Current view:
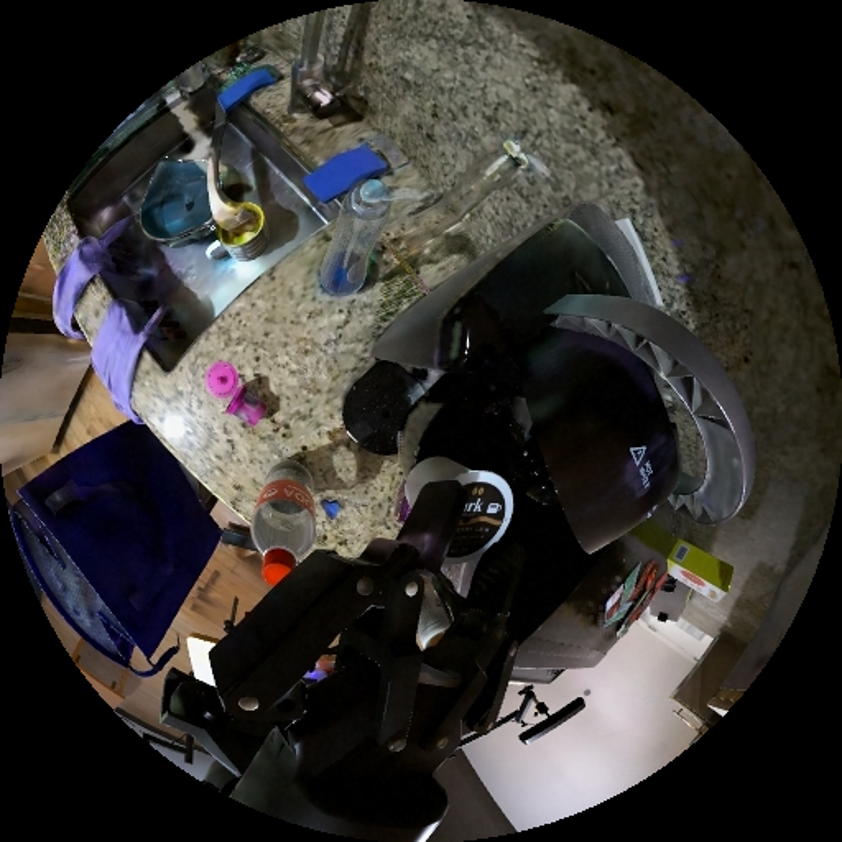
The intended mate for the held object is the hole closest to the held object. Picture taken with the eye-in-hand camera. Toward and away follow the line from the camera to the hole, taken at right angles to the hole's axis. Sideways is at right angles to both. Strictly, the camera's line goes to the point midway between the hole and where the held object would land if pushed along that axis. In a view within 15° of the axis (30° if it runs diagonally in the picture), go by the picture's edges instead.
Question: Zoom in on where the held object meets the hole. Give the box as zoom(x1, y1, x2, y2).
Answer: zoom(260, 310, 570, 620)
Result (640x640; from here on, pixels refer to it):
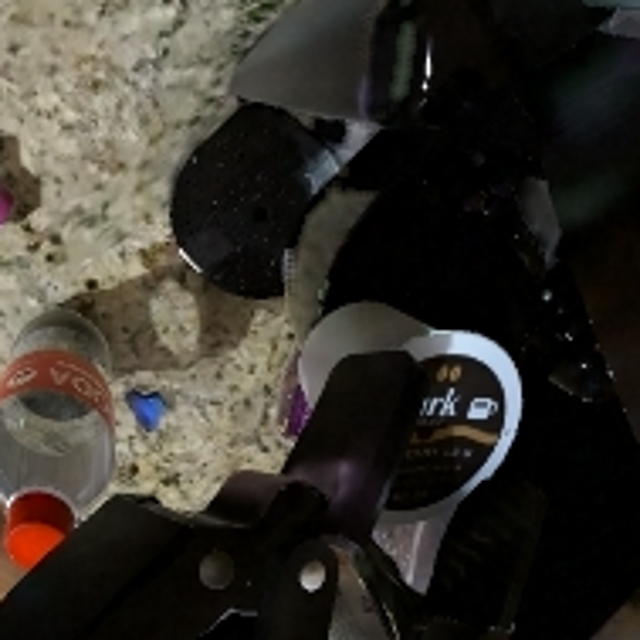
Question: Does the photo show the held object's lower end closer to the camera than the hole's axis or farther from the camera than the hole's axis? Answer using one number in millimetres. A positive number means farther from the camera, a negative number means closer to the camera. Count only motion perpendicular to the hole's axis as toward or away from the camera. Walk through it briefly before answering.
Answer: Leading end at (358, 360), hole at (452, 339)
Gap along the axis ≈ 3.7 mm
Pushed straight in, it lands at (353, 355)
Its miss has a component of 66.4 px closer to the camera
Scale that way ≈ 2.67 px/mm
Offset = 66.4 / 2.67 = 24.9 mm
Answer: -24.9
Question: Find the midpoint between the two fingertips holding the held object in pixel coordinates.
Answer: (460, 421)
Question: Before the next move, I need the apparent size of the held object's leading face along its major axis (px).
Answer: 126 px
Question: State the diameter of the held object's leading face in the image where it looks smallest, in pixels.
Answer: 104 px
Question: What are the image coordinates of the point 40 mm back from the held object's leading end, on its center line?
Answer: (423, 429)
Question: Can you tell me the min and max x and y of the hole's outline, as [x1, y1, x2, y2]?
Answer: [385, 266, 511, 405]
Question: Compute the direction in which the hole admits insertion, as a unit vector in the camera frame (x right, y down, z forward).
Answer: [-0.35, -0.19, 0.92]
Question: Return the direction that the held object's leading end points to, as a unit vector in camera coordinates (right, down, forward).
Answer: [-0.34, -0.22, 0.91]
